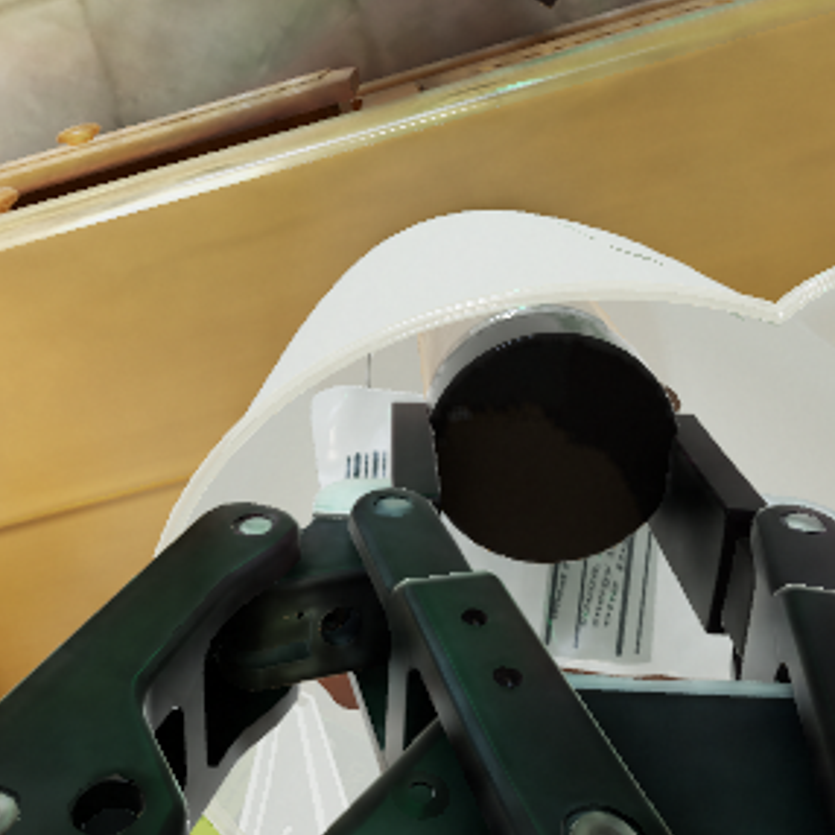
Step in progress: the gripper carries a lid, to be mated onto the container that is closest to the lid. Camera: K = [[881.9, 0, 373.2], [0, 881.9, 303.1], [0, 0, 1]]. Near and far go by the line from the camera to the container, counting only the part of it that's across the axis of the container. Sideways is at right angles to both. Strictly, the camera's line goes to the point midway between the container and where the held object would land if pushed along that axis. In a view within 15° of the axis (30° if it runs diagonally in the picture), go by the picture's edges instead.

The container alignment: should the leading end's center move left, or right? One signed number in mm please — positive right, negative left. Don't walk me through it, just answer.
+0.5
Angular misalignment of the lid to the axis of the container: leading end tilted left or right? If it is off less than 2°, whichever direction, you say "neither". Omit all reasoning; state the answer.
neither
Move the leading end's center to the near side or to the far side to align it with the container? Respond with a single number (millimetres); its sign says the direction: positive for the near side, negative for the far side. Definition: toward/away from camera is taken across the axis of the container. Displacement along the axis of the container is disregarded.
+0.5
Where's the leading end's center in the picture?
(540, 425)
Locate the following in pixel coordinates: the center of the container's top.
(538, 413)
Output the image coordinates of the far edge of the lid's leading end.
(579, 523)
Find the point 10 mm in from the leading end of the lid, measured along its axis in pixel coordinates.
(549, 448)
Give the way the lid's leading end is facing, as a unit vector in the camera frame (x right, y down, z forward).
[0.02, -0.28, 0.96]
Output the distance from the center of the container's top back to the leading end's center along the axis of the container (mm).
4.0
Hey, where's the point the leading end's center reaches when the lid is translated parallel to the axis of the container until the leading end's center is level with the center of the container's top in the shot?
(536, 416)
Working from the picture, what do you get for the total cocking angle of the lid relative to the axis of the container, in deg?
1
